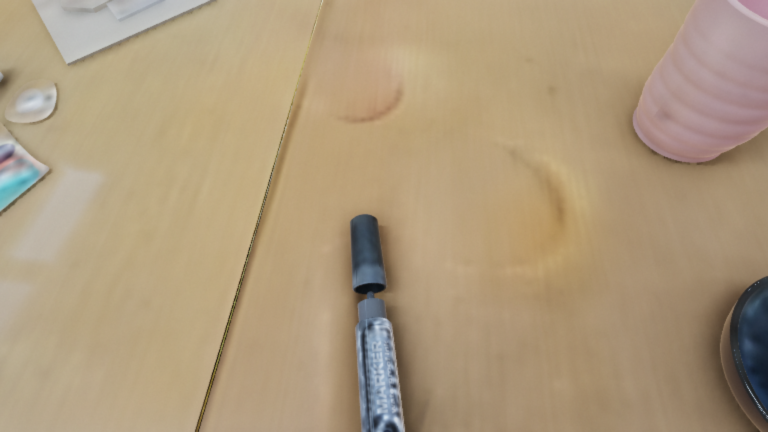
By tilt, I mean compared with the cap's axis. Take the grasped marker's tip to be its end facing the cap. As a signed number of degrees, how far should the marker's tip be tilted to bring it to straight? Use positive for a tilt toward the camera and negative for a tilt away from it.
+6°
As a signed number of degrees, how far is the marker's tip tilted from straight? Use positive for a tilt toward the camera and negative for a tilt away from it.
-6°
